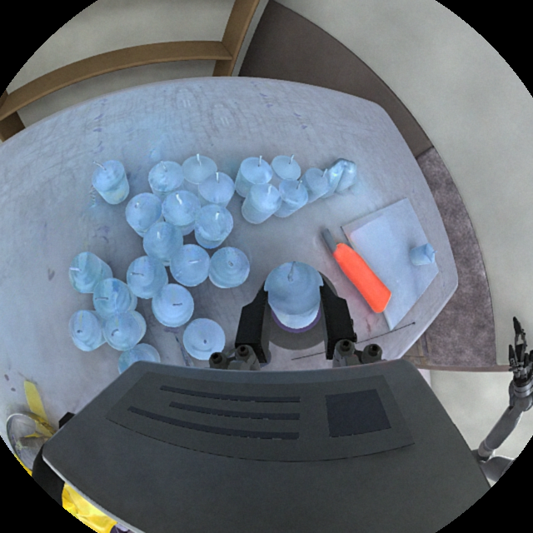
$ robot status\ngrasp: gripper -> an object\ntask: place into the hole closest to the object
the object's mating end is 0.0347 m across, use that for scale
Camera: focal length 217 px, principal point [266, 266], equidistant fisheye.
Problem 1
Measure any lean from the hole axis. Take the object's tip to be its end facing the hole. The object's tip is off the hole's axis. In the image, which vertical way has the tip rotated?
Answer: Down
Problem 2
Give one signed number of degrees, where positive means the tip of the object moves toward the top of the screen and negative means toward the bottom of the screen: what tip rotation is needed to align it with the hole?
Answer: 14
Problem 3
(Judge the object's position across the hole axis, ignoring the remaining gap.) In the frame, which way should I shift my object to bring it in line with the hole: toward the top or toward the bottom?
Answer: top
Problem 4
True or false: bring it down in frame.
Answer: False
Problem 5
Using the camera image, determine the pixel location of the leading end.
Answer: [296, 309]
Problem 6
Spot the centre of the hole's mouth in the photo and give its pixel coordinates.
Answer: [296, 306]
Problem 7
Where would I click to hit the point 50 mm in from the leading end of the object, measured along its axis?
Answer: [292, 278]
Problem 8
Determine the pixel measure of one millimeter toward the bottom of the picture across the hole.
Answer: 1.2
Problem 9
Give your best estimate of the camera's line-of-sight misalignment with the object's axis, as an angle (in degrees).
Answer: 21°
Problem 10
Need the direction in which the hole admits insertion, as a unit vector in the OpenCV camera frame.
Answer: [0.19, 0.31, 0.93]
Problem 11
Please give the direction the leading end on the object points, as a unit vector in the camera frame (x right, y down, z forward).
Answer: [0.18, 0.54, 0.83]
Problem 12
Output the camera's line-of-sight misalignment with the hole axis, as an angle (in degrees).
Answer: 8°
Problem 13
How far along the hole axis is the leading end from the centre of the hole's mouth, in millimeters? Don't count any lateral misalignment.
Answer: Can't tell exactly when looking along the axis: about 0 to 12 mm. A side view would help.
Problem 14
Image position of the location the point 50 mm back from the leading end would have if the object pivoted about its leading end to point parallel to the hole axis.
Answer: [292, 298]
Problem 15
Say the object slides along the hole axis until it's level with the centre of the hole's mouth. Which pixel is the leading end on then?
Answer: [297, 310]
